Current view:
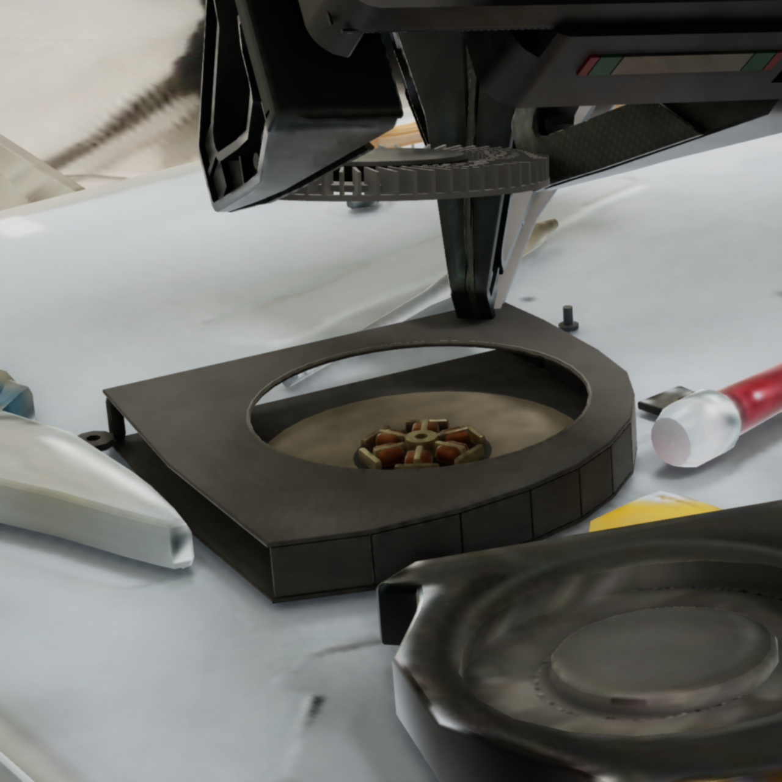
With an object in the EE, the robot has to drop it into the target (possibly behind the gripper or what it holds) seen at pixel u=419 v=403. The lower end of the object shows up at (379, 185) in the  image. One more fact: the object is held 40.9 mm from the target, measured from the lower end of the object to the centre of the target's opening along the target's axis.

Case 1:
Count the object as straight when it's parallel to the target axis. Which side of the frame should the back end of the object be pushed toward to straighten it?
Left

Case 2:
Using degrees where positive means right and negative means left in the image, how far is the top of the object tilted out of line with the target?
4°

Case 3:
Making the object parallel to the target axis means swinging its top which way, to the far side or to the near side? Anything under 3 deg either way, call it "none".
near side

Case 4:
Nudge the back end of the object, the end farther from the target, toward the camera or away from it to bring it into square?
Toward the camera

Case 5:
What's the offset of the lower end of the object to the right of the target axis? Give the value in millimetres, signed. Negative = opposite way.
-4.0

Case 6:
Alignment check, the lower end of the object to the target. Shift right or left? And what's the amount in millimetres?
right, 4.0 mm
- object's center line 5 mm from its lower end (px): (378, 156)
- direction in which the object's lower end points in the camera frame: [0.01, 0.99, 0.16]
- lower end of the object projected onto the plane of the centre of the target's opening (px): (396, 402)
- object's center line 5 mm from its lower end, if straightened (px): (377, 157)
